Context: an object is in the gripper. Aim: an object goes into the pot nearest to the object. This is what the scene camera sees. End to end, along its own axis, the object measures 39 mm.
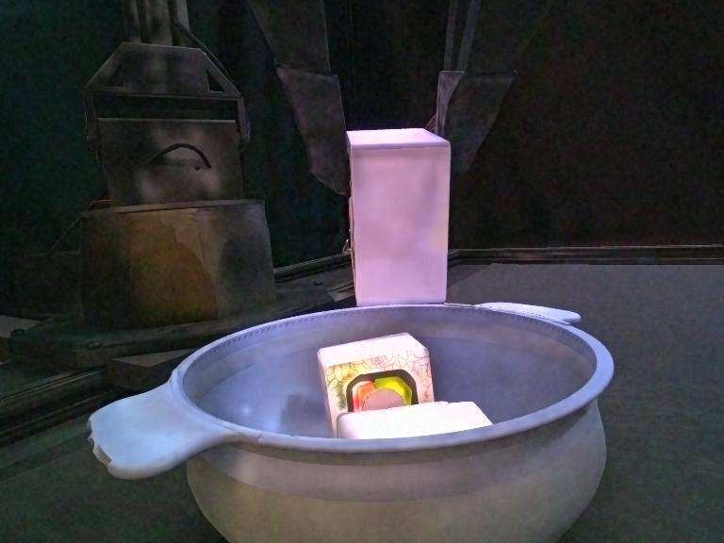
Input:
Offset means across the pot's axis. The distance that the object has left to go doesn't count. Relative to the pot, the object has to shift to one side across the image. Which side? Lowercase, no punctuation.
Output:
left
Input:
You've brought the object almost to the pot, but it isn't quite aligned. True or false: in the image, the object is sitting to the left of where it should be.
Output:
False
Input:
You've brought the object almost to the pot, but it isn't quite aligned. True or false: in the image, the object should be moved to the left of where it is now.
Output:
True
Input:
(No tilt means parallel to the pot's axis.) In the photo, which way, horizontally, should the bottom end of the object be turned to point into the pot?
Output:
Right
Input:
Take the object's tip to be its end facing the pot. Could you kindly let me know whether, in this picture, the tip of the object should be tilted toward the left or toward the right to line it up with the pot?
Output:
The tip should be tilted toward the right.
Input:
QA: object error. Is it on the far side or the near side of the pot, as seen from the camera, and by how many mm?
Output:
Near side, 5.5 mm
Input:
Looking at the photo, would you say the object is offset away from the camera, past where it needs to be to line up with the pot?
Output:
No
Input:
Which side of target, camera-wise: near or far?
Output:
Near.
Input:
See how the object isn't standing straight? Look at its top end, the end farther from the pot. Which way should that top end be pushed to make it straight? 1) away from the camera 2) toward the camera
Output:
1
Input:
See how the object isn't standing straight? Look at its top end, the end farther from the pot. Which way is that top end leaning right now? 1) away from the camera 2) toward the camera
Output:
2
